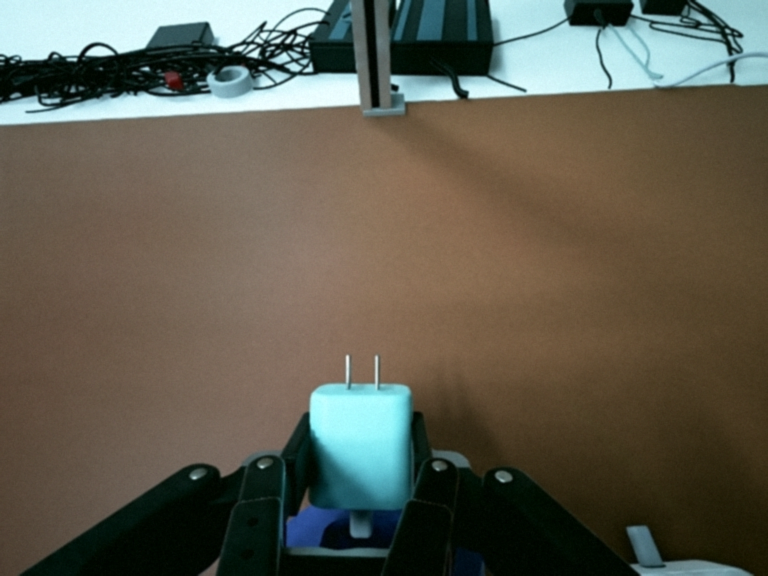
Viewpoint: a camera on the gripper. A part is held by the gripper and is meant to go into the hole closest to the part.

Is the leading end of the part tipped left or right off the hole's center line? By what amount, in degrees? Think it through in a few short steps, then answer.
Leading end at (361,535)
50 mm back along its center line: (362,412)
If it were straight, that would be at (354,413)
The difference has a component of 8.7 px right
At about 2.34 px/mm, that's 8.7 / 2.34 = 3.7 mm
Its back end leans asin(3.7 / 50) = 4° that way, so its leading end points left
So: left, 4°

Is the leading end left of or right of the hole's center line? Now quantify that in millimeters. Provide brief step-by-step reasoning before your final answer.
Leading end at (361,535), hole at (373,538)
Gap along the axis ≈ 0.5 mm
Pushed straight in, it lands at (361,537)
Its miss has a component of 12.4 px left
Scale that way ≈ 2.42 px/mm
Offset = 12.4 / 2.42 = 5.1 mm
So: left, 5.1 mm

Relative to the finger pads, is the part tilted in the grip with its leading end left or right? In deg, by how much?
0°

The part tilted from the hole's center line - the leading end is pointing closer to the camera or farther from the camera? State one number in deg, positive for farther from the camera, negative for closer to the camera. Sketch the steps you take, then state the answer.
If it were straight, the part would be seen about 58° from end-on
It's seen about 61° from end-on
Its back end leans 61 - 58 = 3° farther from the camera, so its leading end points closer to the camera
So: -3

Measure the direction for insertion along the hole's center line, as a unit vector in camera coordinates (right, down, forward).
[0.06, 1.00, -0.06]

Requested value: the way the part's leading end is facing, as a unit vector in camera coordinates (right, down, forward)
[-0.01, 0.99, -0.11]

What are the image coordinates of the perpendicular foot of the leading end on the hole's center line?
(373,537)
